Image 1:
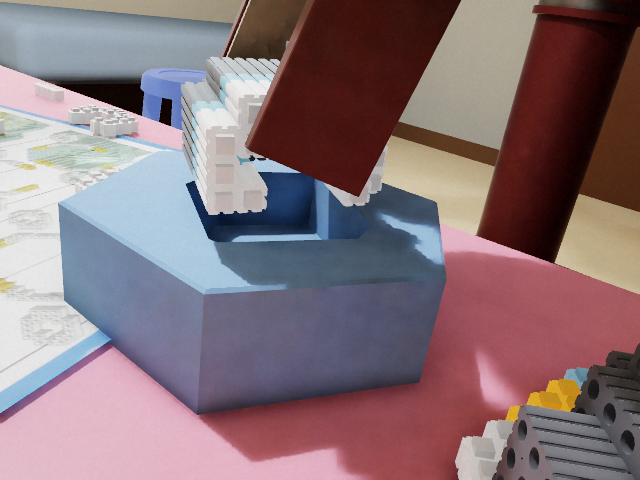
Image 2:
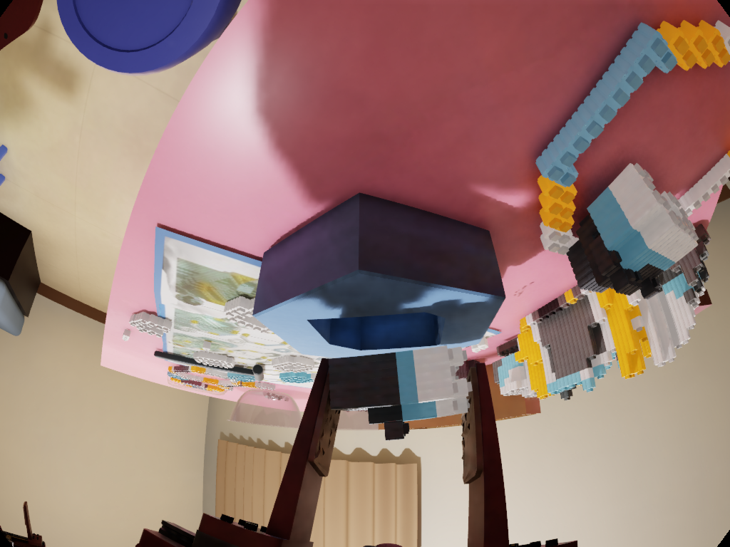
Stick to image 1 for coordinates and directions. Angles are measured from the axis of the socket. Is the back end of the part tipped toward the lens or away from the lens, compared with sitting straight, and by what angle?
Toward the lens, 4°
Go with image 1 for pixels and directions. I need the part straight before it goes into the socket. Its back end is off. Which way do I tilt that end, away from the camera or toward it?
Away from the camera.
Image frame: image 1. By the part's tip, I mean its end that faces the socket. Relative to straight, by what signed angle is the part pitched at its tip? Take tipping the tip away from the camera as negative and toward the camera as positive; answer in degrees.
-4°
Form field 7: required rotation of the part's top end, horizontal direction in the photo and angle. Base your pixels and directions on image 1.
Right, 2°
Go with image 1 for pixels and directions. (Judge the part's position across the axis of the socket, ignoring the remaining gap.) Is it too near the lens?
Yes
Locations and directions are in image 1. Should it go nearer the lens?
No
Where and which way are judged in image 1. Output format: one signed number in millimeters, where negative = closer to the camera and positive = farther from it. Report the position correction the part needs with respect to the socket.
7.4
